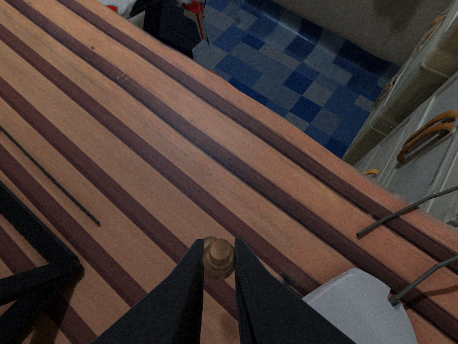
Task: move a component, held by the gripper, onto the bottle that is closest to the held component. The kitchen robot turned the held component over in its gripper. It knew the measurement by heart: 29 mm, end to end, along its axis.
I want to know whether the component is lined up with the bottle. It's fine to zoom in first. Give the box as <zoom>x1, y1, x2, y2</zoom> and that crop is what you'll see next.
<zoom>170, 240, 270, 340</zoom>
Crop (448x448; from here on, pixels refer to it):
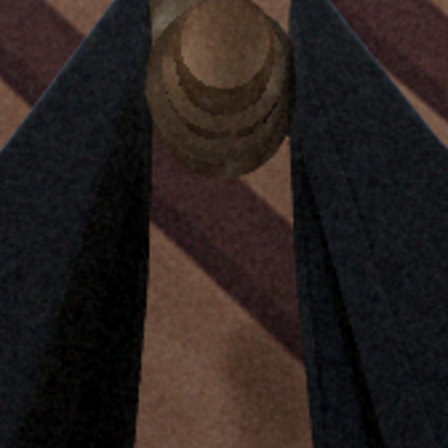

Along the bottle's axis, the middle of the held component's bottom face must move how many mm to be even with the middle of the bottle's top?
Hard to tell from nearly end-on: roughly 4 to 19 mm. A look from the side would help.

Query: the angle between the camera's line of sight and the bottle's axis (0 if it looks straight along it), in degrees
7

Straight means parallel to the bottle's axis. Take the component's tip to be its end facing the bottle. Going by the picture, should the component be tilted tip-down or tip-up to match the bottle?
tip-up

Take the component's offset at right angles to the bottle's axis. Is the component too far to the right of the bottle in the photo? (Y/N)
Y

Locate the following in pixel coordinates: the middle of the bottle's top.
(181, 31)

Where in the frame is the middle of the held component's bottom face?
(222, 103)

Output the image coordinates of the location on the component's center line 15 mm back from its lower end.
(223, 75)

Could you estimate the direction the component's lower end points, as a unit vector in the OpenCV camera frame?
[-0.03, 0.47, 0.88]

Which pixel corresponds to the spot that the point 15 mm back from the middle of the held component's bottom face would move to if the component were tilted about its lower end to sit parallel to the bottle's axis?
(218, 94)

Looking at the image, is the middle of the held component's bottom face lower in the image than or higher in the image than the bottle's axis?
Lower

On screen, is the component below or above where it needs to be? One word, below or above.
below

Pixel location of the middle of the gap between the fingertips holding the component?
(220, 42)

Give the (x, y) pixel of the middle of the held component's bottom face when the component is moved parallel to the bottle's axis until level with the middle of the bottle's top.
(224, 107)

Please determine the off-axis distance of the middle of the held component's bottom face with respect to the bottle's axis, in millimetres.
9.2
